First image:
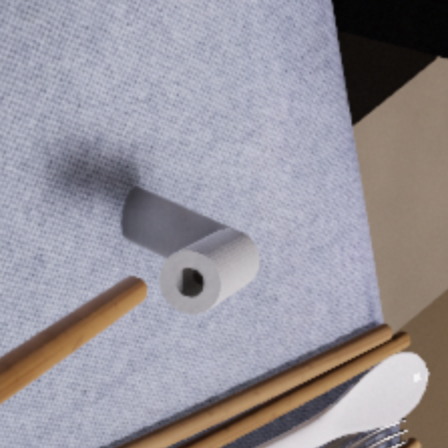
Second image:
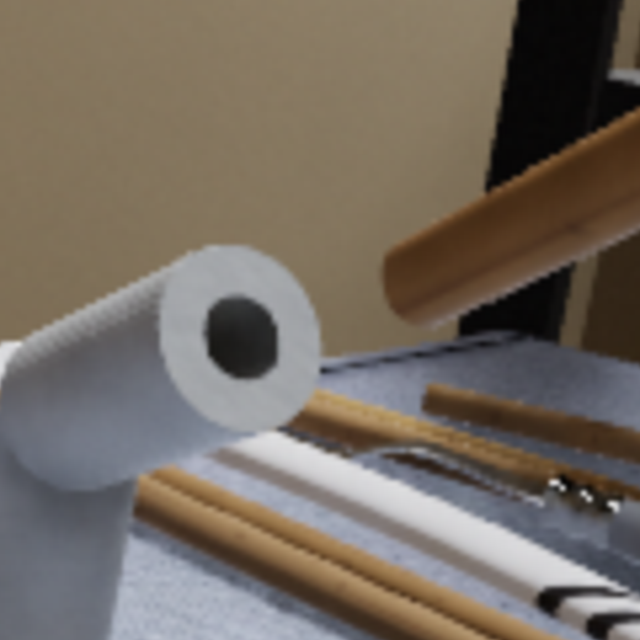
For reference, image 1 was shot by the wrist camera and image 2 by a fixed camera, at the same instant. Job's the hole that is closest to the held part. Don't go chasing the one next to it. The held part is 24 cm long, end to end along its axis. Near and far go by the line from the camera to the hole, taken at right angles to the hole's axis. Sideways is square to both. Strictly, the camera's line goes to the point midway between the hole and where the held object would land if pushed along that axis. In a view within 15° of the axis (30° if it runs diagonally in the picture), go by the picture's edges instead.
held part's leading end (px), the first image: (134, 289)
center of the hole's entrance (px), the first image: (189, 282)
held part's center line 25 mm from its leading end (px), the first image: (93, 317)
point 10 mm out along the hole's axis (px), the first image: (174, 291)
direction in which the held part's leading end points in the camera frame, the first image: [0.25, -0.07, 0.97]
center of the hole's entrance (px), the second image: (242, 337)
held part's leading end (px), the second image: (413, 287)
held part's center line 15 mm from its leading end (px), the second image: (549, 217)
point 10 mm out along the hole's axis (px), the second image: (308, 309)
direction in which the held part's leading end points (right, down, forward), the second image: [-0.41, 0.28, 0.87]
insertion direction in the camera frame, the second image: [-0.41, 0.22, 0.89]
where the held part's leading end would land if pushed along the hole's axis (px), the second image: (204, 371)
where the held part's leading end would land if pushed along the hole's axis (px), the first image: (181, 264)
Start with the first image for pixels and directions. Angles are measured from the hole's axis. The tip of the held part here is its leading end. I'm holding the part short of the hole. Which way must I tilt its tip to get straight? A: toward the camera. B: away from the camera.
A
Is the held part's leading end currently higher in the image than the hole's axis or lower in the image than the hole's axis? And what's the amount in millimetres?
4.9 mm higher
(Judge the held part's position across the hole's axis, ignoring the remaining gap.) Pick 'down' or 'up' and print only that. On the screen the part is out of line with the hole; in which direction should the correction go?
down
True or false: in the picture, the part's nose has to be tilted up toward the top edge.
False
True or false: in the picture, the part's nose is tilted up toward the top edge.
True
